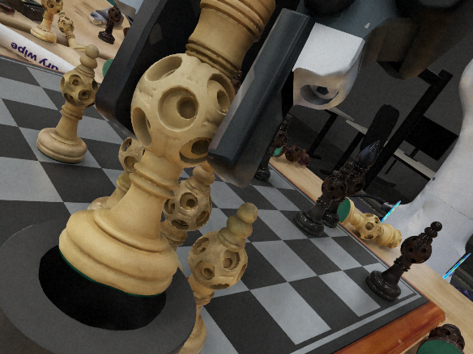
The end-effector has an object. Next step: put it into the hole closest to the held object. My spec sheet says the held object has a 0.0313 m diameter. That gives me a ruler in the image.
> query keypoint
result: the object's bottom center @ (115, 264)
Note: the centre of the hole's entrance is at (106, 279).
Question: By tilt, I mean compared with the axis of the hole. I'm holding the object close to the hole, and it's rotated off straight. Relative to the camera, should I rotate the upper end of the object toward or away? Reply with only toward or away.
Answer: toward

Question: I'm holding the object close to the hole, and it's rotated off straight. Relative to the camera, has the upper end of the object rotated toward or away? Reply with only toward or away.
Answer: away

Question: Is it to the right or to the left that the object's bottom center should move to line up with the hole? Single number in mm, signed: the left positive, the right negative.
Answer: 0

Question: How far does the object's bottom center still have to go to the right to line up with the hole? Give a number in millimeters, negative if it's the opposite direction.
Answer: 0

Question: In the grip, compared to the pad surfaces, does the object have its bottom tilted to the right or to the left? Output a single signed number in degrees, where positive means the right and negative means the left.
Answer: -5

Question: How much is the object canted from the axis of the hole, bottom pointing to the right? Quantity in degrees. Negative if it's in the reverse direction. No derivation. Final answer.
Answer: -1
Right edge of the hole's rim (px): (166, 303)
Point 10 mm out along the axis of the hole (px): (119, 253)
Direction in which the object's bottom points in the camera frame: [-0.46, 0.86, 0.22]
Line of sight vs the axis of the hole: 50°
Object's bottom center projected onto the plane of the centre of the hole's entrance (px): (108, 280)
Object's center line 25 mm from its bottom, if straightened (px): (150, 189)
